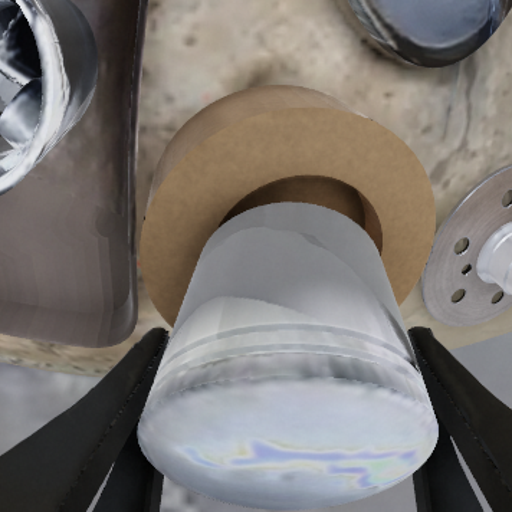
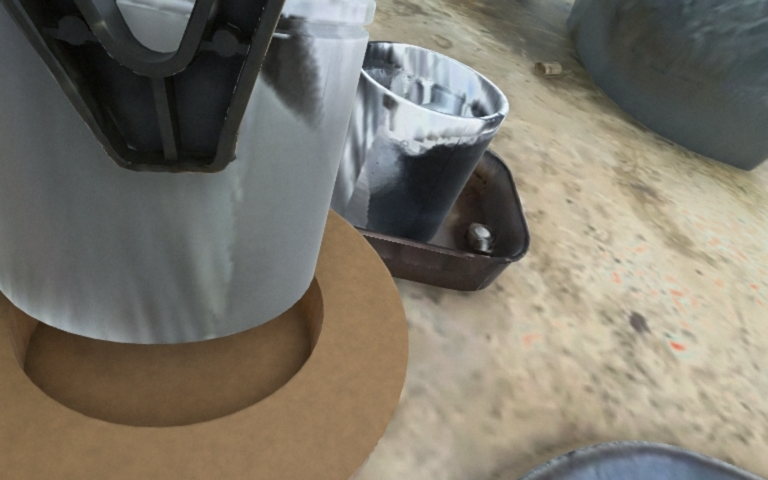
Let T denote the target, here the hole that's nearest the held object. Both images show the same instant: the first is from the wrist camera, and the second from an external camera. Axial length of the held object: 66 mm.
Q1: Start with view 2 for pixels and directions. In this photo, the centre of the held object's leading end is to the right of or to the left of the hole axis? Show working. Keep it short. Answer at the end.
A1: Leading end at (172, 250), hole at (183, 296)
Gap along the axis ≈ 8.5 mm
Pushed straight in, it lands at (172, 277)
Its miss has a component of 11.4 px to the left
Scale that way ≈ 5.02 px/mm
Offset = 11.4 / 5.02 = 2.3 mm
Answer: Left
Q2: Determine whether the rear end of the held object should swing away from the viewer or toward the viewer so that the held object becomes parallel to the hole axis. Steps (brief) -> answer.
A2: If it were straight, the held object would be seen about 45° from end-on
It's seen about 58° from end-on
Its rear end leans 58 - 45 = 13° away from the viewer, so its leading end points toward the viewer
Answer: Toward
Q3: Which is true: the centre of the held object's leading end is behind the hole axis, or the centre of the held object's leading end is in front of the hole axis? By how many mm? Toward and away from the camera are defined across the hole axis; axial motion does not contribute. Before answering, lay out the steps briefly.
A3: View 2: leading end at (172, 250), hole at (183, 296)
View 1: leading end at (290, 285), hole at (299, 260)
Let g be the gap along the axis, d the offset away from view 2's camera, and s the offset to the right in view 2
s ≈ -2.3 mm
In view 2 it looks 9.7 mm out along the axis: 0.65 g + 0.76 d + 0.01 s = 9.7
In view 1 it looks -5.9 mm across the axis (right is positive): -0.98 d + 0.19 s = -5.9
Solving: g = 8.4 mm, d = 5.6 mm
Answer: 5.6 mm behind
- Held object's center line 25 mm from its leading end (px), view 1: (290, 343)
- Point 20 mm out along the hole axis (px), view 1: (316, 297)
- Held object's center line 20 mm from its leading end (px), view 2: (175, 160)
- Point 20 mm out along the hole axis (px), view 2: (185, 227)
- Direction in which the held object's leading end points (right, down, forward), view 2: [-0.23, 0.85, 0.47]
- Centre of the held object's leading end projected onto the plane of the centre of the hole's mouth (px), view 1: (284, 270)
